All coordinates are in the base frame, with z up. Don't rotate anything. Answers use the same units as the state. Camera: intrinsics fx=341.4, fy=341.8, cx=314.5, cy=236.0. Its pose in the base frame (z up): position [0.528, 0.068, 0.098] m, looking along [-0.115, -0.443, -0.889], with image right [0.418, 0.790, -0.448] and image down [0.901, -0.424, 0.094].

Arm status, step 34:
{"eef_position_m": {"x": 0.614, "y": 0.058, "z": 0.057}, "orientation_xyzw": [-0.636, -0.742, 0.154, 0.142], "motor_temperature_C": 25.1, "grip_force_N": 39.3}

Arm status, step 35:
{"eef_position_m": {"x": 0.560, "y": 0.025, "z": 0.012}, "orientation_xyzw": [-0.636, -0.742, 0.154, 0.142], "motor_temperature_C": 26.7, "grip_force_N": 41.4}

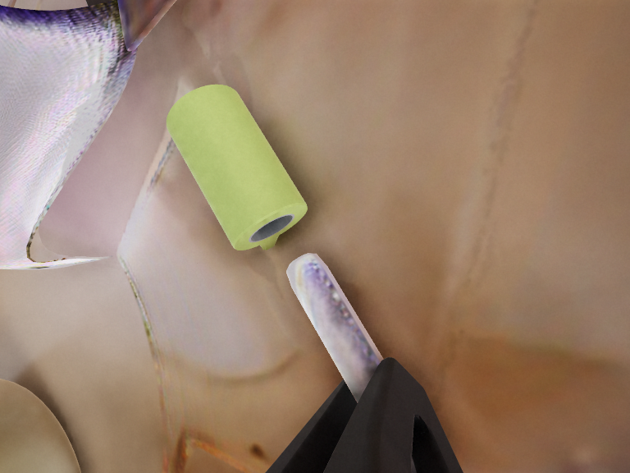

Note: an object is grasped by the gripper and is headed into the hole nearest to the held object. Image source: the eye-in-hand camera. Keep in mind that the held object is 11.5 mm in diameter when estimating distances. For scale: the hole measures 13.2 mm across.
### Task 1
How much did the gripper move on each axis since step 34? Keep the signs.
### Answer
{"x": -0.054, "y": -0.033, "z": -0.045}
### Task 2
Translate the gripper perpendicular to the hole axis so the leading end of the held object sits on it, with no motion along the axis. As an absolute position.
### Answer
{"x": 0.560, "y": 0.025, "z": 0.016}
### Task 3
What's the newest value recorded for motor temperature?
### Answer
26.7 C
